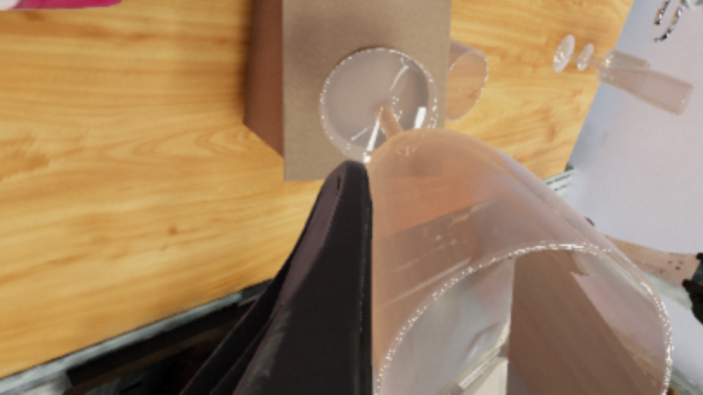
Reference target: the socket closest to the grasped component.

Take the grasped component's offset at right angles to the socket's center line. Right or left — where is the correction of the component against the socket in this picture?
Right

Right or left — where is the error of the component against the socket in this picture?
Left

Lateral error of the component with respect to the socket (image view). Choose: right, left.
Left

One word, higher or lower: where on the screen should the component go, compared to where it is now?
lower

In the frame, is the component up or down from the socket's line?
It's up from the line in the frame.
